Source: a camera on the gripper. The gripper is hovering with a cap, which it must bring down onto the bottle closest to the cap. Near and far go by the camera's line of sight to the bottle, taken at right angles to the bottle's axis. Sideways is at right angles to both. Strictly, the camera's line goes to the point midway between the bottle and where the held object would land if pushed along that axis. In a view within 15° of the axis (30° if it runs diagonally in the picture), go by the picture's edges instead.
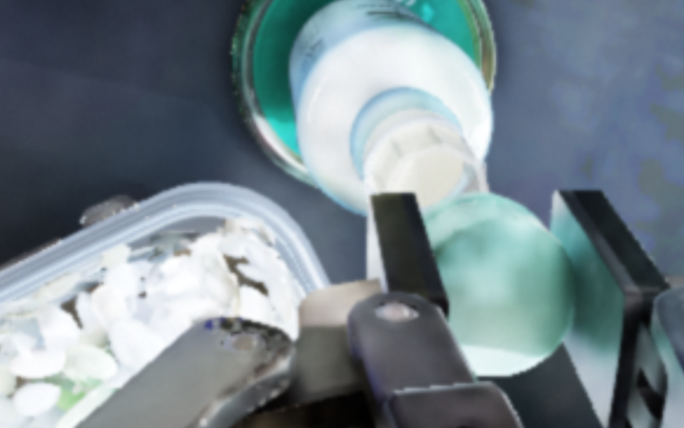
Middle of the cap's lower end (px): (472, 264)
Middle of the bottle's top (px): (436, 198)
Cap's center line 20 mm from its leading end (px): (496, 298)
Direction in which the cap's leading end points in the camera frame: [-0.02, -0.24, 0.97]
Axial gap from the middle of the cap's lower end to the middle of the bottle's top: 0.0200 m
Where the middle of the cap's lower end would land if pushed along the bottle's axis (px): (452, 228)
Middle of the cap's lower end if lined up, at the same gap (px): (454, 230)
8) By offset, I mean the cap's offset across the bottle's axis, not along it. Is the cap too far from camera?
Yes
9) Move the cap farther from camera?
No
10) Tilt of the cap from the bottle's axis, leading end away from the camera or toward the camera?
Away
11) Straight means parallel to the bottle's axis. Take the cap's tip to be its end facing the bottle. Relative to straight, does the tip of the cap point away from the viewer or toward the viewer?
away
